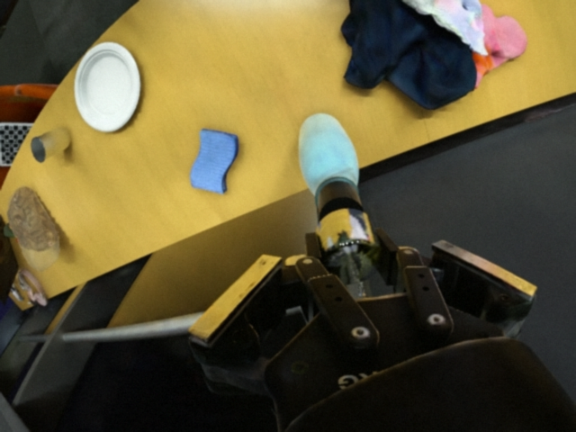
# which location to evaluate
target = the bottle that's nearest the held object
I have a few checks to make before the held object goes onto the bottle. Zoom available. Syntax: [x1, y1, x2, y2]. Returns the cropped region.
[260, 210, 400, 350]
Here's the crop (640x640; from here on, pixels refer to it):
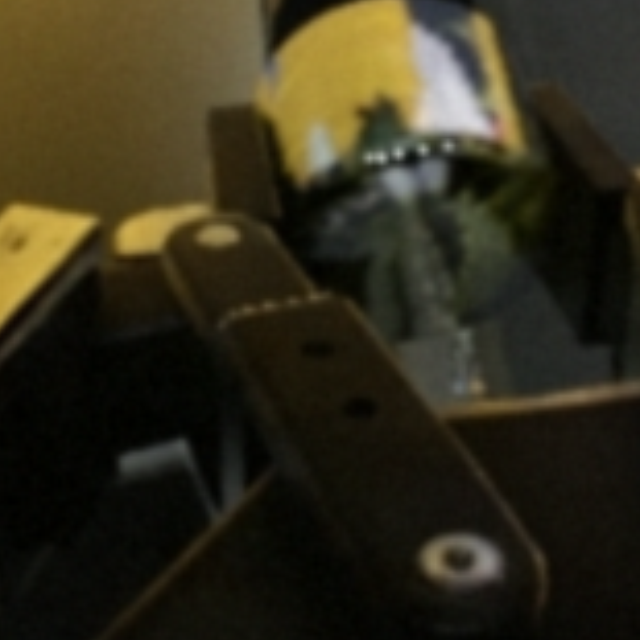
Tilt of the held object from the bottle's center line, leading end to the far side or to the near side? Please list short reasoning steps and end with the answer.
If it were straight, the held object would be seen about 36° from end-on
It's seen about 42° from end-on
Its rear end leans 42 - 36 = 6° to the far side, so its leading end points to the near side
So: near side
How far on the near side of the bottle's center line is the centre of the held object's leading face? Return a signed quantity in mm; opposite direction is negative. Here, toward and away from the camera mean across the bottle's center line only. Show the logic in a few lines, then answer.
Leading end at (388, 102), bottle at (375, 35)
Gap along the axis ≈ 21.3 mm
Pushed straight on, it lands at (371, 25)
Its miss has a component of 10.5 px to the near side
Scale that way ≈ 5.28 px/mm
Offset = 10.5 / 5.28 = 2.0 mm
So: 2.0
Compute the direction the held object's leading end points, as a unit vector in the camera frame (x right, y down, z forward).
[0.02, -0.61, 0.79]
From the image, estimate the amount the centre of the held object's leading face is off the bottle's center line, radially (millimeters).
2.0
